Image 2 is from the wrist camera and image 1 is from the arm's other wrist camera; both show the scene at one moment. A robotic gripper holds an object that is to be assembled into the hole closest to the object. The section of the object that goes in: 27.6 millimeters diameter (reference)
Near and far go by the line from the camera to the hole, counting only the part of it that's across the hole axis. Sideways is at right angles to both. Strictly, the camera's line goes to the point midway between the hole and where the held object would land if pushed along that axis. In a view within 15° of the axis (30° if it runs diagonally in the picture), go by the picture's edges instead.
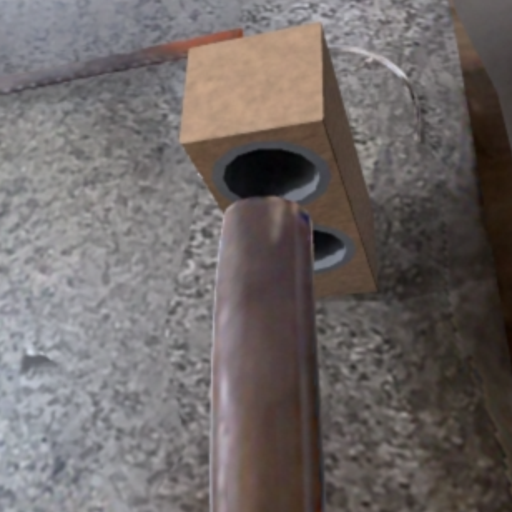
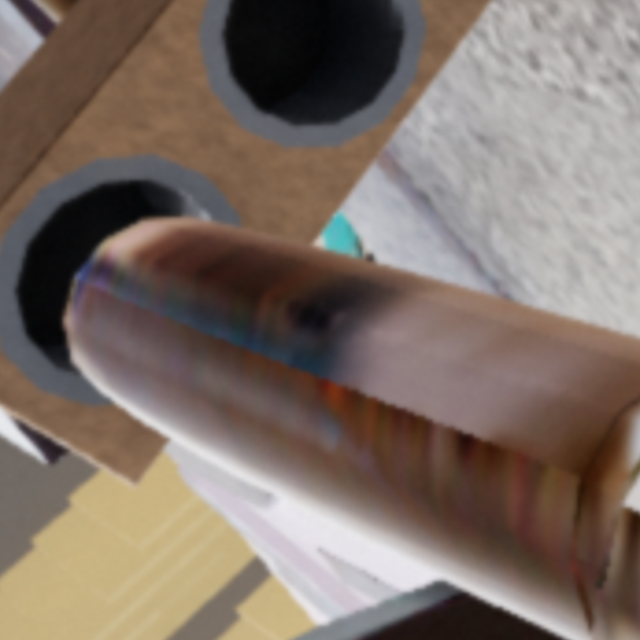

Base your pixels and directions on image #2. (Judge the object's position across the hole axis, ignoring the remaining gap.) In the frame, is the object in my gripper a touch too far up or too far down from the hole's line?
down
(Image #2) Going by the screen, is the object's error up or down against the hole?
The error is down on the screen.
